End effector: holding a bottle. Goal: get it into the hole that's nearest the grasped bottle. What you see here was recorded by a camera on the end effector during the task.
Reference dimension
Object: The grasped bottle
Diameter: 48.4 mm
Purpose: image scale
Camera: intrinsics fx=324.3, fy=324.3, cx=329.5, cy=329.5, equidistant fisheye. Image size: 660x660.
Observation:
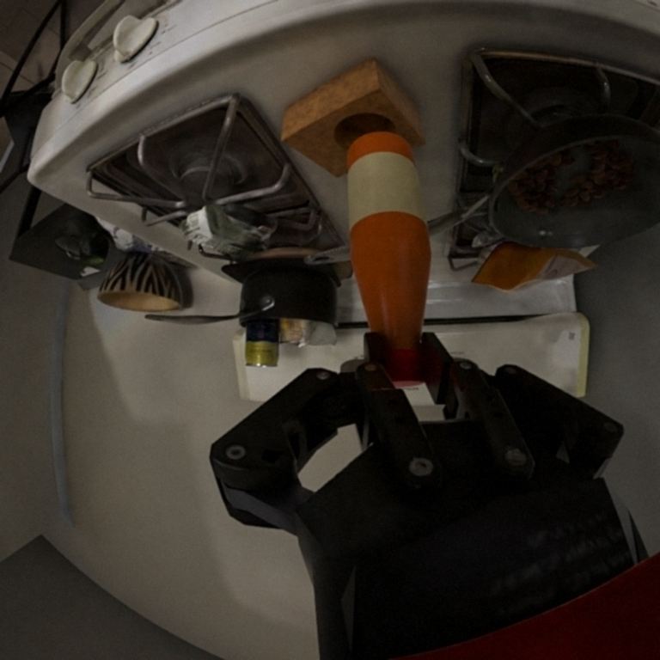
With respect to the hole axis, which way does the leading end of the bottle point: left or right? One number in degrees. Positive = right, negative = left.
-1

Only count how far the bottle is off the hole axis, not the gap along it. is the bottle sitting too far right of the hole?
yes

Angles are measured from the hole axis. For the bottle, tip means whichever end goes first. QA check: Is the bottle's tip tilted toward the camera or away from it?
The tip is tilted 9° away from the camera.

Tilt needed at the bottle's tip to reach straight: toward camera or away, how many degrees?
Toward, 9°
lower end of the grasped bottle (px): (379, 153)
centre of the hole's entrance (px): (365, 135)
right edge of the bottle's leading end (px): (410, 152)
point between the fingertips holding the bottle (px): (397, 349)
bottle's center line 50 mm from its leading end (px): (385, 204)
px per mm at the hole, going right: 1.3
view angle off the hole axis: 48 degrees
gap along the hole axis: 21.2 mm
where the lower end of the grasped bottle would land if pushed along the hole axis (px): (377, 133)
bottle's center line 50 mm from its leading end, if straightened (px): (384, 210)
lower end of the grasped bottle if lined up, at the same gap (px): (367, 155)
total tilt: 9 degrees
